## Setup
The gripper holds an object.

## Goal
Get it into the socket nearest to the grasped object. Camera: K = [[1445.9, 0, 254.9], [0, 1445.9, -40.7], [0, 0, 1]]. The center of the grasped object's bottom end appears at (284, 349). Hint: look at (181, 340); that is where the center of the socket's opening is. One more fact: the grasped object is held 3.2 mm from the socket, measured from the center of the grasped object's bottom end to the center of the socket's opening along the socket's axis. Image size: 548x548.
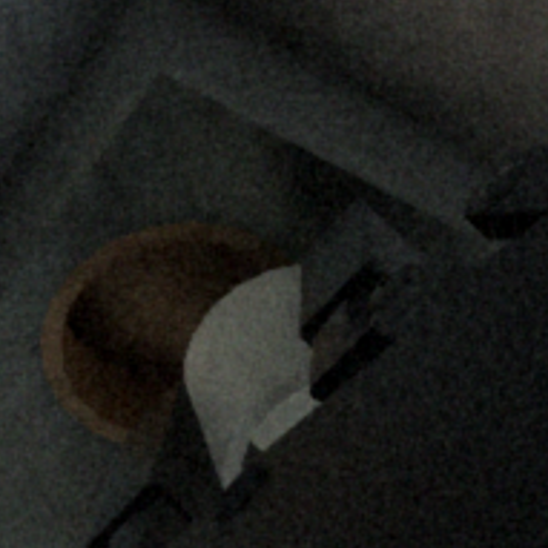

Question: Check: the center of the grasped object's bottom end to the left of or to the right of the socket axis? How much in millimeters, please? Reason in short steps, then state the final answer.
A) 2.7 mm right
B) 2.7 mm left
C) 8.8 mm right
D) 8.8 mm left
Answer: Leading end at (284, 349), socket at (181, 340)
Gap along the axis ≈ 3.2 mm
Pushed straight in, it lands at (279, 327)
Its miss has a component of 98.6 px to the right
Scale that way ≈ 11.16 px/mm
Offset = 98.6 / 11.16 = 8.8 mm
Answer: C
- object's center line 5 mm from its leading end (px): (301, 385)
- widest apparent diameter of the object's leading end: 213 px
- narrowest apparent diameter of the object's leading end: 166 px
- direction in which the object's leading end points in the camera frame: [-0.27, -0.36, 0.89]
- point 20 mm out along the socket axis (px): (205, 504)
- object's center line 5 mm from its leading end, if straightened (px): (294, 387)
